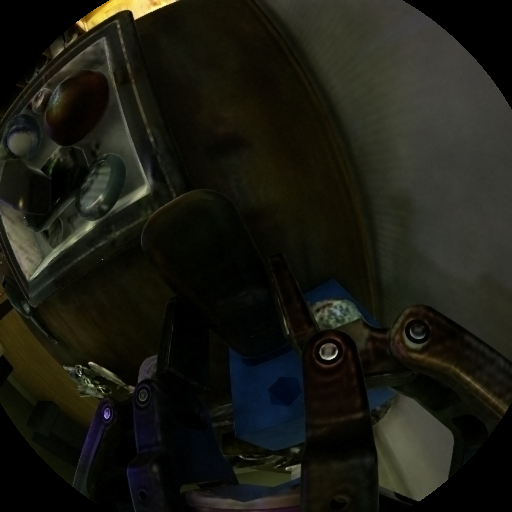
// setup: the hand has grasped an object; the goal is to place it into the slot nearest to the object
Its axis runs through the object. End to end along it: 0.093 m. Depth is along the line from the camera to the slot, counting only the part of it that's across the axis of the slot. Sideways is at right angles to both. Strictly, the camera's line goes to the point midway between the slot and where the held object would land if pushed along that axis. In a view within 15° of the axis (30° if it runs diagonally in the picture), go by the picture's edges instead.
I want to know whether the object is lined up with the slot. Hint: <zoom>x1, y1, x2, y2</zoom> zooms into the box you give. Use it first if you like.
<zoom>70, 180, 320, 430</zoom>
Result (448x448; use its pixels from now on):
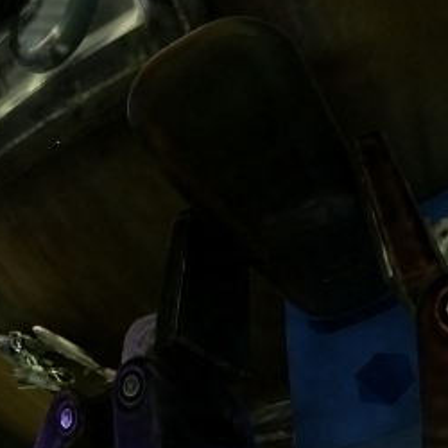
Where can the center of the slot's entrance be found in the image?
(361, 299)
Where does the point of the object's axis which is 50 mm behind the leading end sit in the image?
(288, 204)
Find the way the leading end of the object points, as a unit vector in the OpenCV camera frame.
[0.38, 0.73, 0.56]
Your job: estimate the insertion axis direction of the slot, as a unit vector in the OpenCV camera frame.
[0.45, 0.81, 0.37]
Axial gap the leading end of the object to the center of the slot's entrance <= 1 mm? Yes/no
Yes
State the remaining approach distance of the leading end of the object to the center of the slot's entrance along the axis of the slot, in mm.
0.9 mm
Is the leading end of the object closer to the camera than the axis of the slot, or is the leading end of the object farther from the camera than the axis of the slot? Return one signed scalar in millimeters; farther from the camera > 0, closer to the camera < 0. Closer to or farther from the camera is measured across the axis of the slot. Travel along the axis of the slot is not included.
0.0
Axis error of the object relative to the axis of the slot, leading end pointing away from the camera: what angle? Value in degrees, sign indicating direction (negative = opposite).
12
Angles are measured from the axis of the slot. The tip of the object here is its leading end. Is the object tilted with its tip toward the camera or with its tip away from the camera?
It's tilted 12° with its tip away from the camera.
